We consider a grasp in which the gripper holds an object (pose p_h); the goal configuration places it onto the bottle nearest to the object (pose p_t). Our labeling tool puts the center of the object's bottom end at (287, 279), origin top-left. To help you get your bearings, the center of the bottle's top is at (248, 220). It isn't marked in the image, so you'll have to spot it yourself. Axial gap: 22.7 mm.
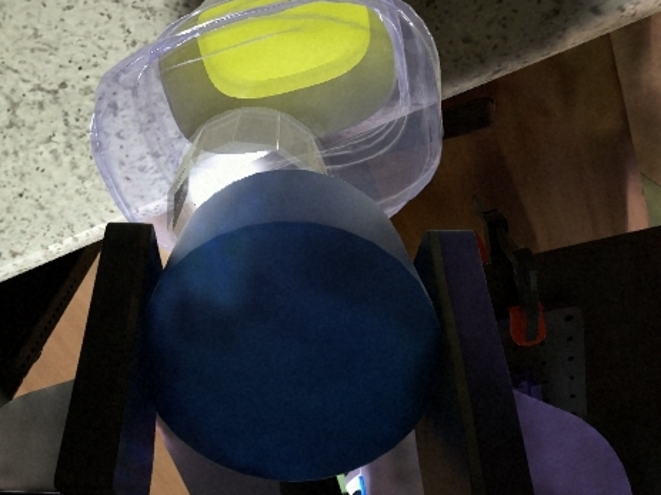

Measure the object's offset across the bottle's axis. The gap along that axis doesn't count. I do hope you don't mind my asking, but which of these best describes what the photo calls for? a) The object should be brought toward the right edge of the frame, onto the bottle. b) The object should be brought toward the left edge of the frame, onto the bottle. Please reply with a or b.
b

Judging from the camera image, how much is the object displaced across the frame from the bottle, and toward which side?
8.5 mm toward the right

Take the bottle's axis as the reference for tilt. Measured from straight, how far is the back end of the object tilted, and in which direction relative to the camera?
6°, toward the camera

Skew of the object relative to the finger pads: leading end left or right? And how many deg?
2° right

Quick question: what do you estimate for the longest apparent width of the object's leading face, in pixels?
232

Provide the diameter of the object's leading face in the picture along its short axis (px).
209

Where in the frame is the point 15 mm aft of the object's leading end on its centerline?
(288, 323)

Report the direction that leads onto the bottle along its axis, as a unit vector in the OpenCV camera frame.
[0.07, -0.46, 0.88]

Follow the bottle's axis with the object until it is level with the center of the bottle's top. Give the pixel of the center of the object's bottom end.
(287, 221)

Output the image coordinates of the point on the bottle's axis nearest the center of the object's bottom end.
(240, 277)

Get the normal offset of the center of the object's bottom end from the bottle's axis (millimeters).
8.5
